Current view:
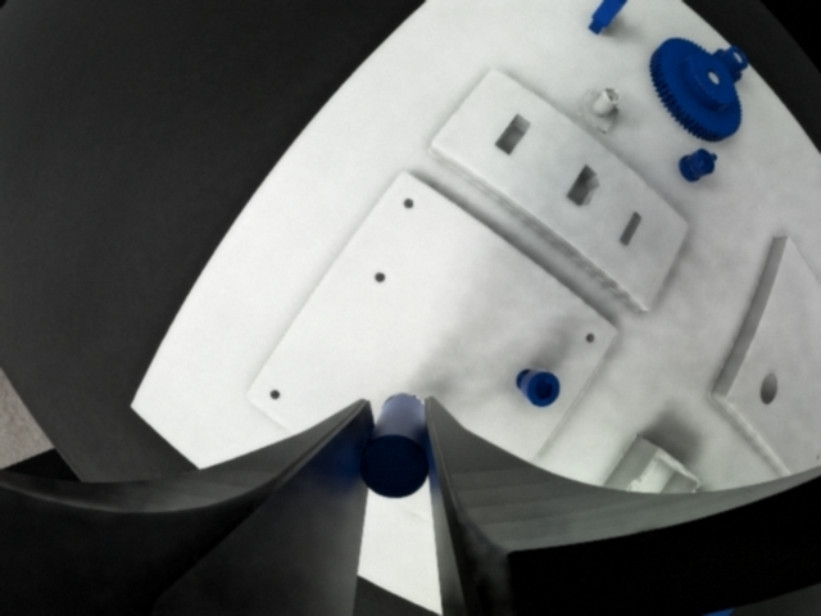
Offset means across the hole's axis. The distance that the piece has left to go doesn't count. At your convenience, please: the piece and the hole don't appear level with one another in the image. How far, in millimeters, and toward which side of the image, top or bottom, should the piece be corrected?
Toward the bottom, 3.1 mm

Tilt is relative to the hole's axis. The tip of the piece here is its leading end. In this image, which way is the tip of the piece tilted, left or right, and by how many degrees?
Right, 3 degrees
